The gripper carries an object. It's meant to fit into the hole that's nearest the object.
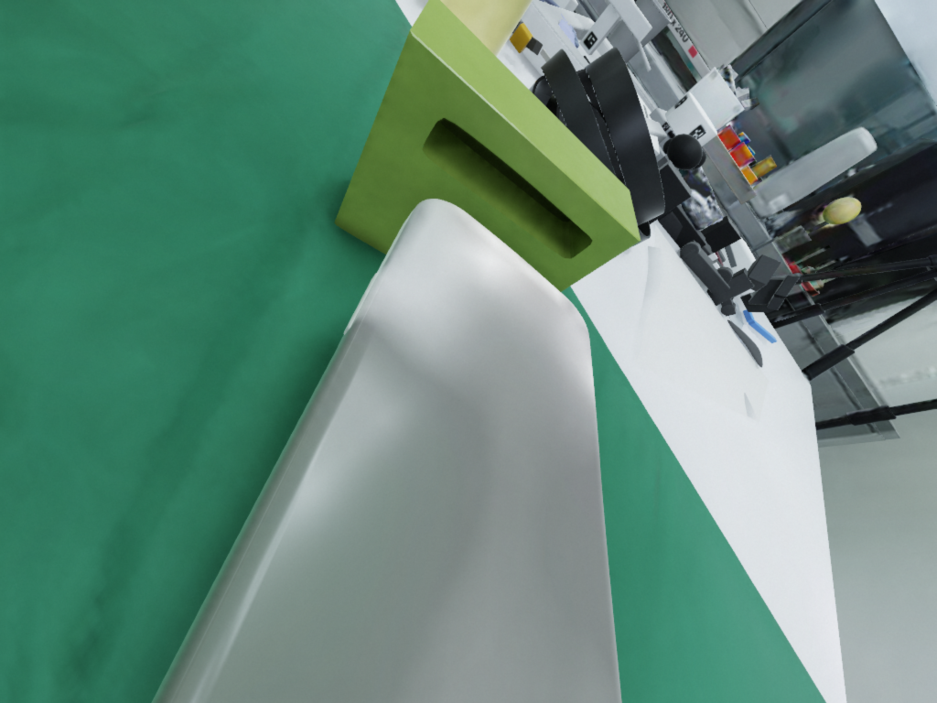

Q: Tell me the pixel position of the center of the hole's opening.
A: (516, 199)
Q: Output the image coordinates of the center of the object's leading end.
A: (510, 265)
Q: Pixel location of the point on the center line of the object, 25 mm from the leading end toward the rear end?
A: (503, 316)
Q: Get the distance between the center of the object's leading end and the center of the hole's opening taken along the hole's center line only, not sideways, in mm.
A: 34
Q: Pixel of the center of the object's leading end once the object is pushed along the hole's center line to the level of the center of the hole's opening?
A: (514, 203)
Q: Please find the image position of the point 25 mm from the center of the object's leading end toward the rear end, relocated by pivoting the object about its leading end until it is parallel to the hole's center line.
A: (505, 323)
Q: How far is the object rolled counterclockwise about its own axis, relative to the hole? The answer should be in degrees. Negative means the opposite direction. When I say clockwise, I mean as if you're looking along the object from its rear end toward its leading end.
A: -2
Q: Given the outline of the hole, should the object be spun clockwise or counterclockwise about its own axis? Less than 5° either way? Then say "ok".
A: ok
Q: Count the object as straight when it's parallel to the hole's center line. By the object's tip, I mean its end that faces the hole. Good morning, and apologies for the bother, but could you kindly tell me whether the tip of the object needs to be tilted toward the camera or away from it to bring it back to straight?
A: Toward
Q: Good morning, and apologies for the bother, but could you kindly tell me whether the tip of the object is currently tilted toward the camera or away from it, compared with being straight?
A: Away
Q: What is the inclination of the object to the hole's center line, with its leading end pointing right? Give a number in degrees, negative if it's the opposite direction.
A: 1
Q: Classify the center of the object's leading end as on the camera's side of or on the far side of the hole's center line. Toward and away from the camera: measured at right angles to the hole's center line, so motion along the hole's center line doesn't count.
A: far side
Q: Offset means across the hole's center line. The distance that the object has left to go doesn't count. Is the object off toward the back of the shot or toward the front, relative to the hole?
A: Toward the back
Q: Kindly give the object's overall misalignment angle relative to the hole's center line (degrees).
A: 7
